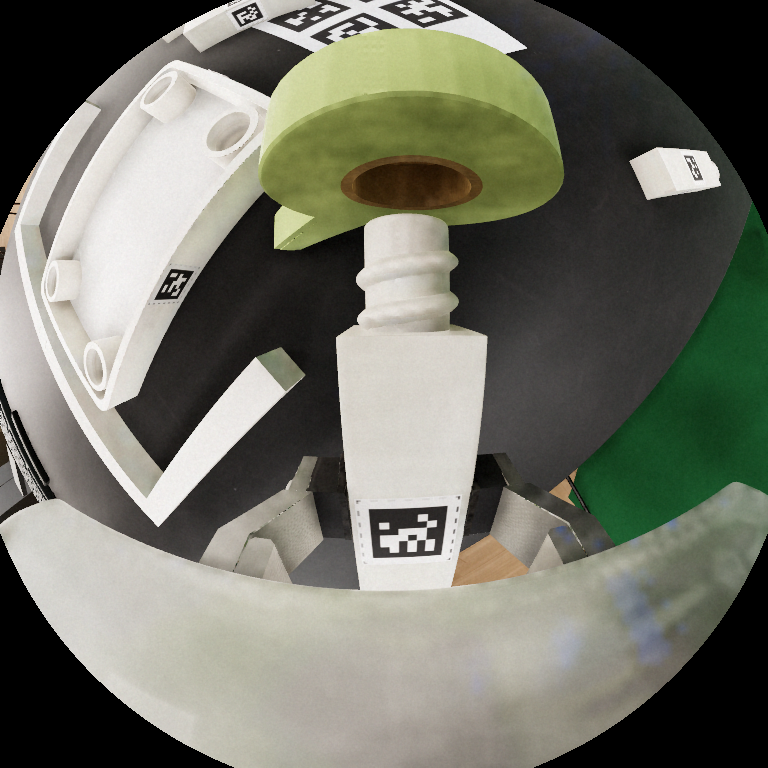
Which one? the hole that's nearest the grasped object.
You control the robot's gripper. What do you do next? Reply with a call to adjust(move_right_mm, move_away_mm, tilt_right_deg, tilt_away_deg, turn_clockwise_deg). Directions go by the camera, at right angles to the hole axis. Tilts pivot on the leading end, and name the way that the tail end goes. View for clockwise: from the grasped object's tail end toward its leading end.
adjust(1.5, -0.2, -1, -1, 0)

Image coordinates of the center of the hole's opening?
[411, 188]

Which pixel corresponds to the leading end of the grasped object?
[406, 224]

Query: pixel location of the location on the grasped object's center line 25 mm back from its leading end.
[407, 325]

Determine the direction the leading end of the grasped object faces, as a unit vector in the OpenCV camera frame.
[-0.02, -0.96, -0.28]

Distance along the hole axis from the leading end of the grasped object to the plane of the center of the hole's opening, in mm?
9.9 mm

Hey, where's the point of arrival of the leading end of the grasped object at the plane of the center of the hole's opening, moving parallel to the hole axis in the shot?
[405, 188]
